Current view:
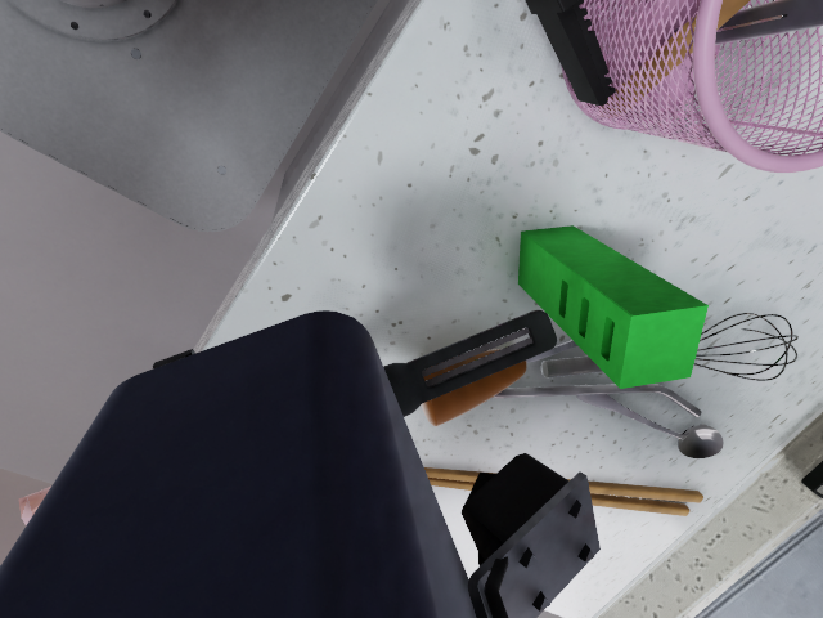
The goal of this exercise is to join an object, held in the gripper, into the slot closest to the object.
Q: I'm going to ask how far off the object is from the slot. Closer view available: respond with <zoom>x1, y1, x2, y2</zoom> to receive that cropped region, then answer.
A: <zoom>380, 210, 650, 480</zoom>
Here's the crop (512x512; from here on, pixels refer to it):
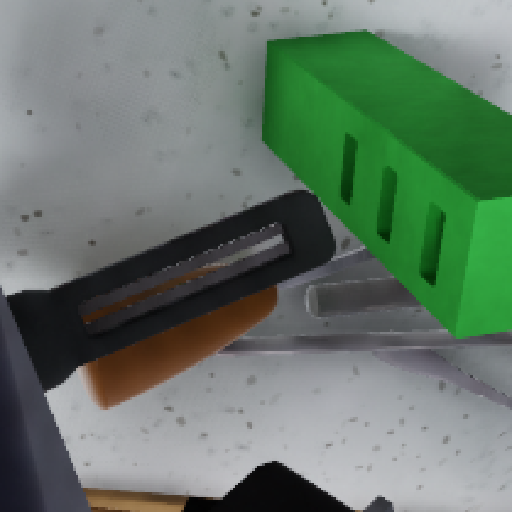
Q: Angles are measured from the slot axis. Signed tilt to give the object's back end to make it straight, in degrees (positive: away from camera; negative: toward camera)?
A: -4°
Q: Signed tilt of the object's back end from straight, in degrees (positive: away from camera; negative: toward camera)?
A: +4°
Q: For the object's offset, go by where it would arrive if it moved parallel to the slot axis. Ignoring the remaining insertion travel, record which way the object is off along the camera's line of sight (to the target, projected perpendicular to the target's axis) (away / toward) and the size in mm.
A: Toward, 3.2 mm
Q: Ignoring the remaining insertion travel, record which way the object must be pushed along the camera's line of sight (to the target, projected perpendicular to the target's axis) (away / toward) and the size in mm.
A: Away, 3.2 mm
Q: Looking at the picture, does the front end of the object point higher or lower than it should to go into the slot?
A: higher
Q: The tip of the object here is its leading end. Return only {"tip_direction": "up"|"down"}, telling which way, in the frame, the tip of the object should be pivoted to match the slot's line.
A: {"tip_direction": "down"}
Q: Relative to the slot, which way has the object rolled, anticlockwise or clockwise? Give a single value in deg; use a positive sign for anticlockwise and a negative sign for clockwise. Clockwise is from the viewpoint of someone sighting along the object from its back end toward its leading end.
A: 26
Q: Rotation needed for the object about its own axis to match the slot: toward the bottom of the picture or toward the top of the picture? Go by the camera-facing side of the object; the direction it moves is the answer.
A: down
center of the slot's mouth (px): (386, 203)
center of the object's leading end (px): (324, 220)
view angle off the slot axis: 63 degrees
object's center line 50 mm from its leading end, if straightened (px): (82, 254)
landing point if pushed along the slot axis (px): (395, 210)
